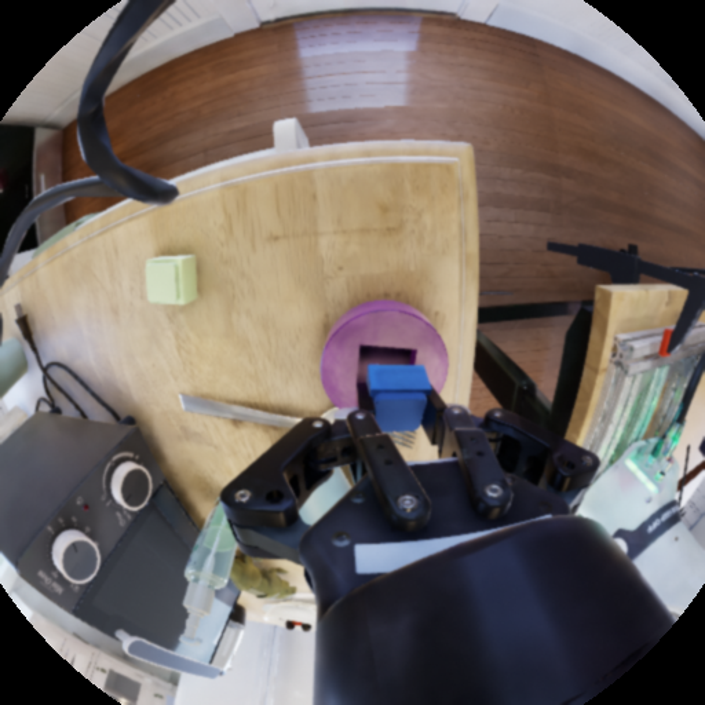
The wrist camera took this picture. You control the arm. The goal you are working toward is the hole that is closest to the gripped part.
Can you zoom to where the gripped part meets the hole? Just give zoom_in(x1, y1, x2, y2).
zoom_in(310, 310, 450, 450)
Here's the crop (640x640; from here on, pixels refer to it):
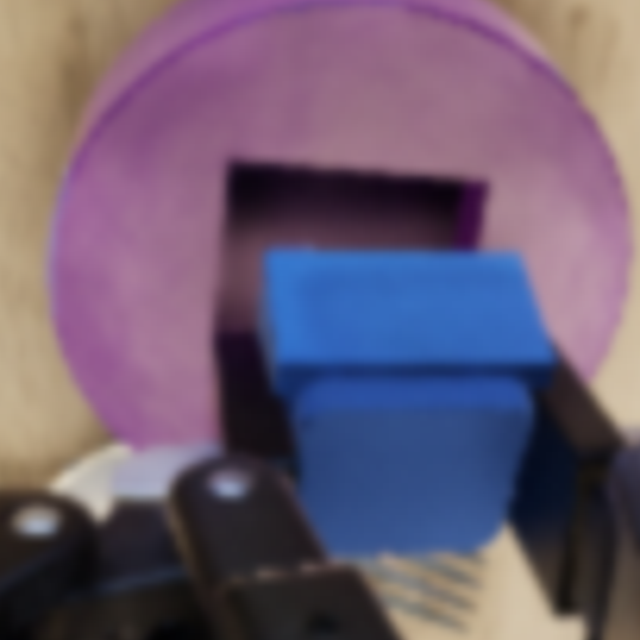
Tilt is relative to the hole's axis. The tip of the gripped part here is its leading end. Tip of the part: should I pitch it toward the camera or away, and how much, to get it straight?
Away, 14°
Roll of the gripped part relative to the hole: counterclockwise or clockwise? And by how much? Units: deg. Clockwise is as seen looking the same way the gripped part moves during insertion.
2° counterclockwise
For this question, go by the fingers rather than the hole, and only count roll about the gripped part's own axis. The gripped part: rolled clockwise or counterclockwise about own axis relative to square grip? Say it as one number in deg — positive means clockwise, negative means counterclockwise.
2
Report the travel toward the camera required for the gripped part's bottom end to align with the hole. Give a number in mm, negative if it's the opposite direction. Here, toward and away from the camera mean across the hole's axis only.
-0.6
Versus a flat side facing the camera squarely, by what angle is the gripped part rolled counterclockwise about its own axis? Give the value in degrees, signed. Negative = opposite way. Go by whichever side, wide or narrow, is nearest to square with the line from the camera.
-16
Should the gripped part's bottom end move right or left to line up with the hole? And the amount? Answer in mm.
2.8 mm left
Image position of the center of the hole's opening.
(344, 287)
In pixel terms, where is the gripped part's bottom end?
(378, 345)
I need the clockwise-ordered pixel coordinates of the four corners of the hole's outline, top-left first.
(228, 159), (490, 179), (448, 402), (207, 388)
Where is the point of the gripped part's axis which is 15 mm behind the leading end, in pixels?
(395, 432)
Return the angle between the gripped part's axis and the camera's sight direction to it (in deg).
45
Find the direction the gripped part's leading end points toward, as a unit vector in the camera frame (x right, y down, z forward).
[-0.04, -0.61, 0.79]
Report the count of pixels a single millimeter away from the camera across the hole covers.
6.2
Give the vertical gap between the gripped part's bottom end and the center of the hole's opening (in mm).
18.1
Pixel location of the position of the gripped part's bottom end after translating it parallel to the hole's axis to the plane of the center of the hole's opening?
(363, 279)
